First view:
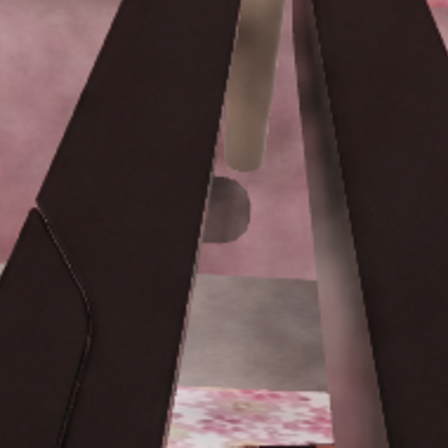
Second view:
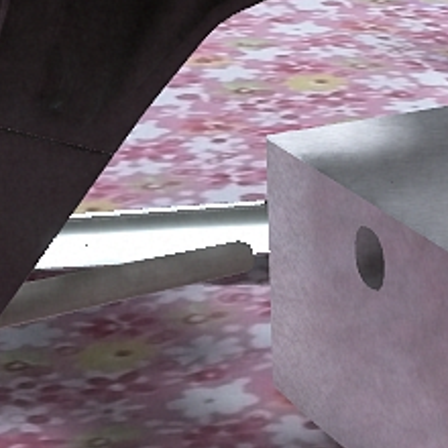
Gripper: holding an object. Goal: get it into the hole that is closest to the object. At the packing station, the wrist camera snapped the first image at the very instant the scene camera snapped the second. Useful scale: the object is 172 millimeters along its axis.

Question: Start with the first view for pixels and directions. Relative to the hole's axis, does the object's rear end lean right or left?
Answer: Left

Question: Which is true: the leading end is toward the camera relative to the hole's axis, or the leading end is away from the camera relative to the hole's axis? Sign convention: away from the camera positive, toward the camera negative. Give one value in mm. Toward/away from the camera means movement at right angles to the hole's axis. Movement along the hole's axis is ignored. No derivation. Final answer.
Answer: -2.9

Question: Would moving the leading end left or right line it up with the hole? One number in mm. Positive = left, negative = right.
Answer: 2.3

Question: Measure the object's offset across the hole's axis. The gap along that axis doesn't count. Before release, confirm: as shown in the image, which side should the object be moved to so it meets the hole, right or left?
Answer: Left

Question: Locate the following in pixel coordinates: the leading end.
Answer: (244, 157)

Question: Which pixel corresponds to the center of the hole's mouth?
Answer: (213, 209)

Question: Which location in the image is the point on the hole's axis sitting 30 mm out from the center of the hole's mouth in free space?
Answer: (238, 73)

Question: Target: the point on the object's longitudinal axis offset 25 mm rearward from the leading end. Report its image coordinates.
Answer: (256, 25)

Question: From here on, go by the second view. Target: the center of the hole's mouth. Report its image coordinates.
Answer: (369, 258)

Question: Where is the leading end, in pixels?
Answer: (248, 254)

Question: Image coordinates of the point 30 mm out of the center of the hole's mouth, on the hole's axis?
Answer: (177, 295)

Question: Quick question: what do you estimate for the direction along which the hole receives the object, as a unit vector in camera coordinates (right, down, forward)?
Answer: [0.89, -0.18, 0.42]

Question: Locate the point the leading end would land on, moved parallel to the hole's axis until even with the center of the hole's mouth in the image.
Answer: (363, 233)

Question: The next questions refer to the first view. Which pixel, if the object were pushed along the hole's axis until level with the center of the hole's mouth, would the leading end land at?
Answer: (228, 234)
